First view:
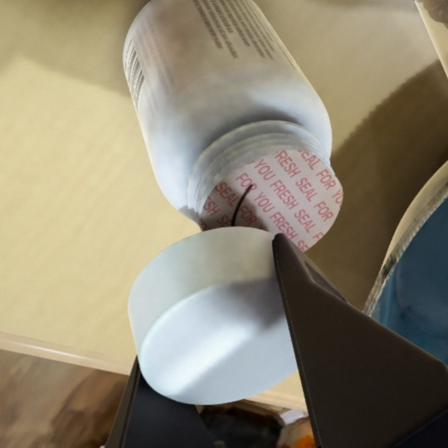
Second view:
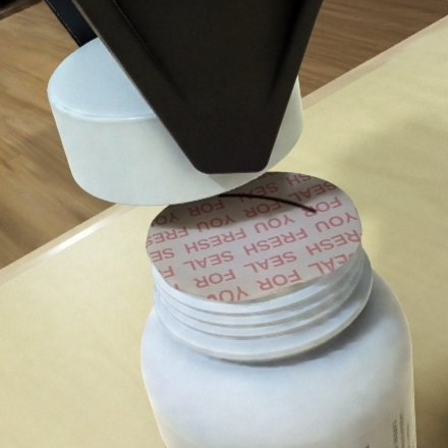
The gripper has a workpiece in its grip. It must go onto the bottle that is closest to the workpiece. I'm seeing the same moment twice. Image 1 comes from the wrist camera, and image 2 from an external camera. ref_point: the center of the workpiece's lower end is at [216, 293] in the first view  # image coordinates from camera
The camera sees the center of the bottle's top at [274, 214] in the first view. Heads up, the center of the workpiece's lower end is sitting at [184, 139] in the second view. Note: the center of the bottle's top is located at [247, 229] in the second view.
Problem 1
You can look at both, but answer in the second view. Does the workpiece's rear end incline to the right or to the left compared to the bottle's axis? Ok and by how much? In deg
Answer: 0 degrees

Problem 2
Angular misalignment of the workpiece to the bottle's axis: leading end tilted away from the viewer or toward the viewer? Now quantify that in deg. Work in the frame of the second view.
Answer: 0 degrees

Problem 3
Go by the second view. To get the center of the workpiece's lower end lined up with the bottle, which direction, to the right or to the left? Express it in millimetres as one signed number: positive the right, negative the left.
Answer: 7.8

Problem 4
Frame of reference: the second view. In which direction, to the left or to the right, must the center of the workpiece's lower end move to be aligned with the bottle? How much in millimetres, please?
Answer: Right, 7.8 mm

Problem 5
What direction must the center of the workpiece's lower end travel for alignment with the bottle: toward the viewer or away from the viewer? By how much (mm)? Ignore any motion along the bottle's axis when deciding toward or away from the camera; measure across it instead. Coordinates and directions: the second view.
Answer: Toward, 21.8 mm

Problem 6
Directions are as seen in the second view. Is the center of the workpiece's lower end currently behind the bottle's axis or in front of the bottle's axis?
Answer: Behind

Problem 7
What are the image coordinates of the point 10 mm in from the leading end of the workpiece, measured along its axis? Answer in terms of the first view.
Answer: [226, 324]

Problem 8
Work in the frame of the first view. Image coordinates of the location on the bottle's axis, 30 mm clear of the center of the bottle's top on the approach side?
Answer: [316, 303]

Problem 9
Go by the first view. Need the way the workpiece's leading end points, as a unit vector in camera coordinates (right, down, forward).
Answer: [-0.25, -0.61, 0.76]

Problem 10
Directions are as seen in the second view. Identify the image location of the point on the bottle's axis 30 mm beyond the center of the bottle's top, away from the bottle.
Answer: [218, 68]

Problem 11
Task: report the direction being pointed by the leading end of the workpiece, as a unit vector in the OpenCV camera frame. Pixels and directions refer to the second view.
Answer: [0.25, 0.78, 0.57]

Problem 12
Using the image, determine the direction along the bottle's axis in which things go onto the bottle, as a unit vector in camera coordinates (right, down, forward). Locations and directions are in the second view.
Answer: [0.24, 0.78, 0.57]

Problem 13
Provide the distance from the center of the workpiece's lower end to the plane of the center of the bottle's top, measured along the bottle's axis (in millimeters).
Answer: 8.1 mm

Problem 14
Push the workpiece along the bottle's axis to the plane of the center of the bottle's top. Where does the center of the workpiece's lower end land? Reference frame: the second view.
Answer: [192, 175]

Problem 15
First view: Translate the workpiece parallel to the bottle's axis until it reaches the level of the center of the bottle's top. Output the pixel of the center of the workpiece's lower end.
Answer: [208, 270]
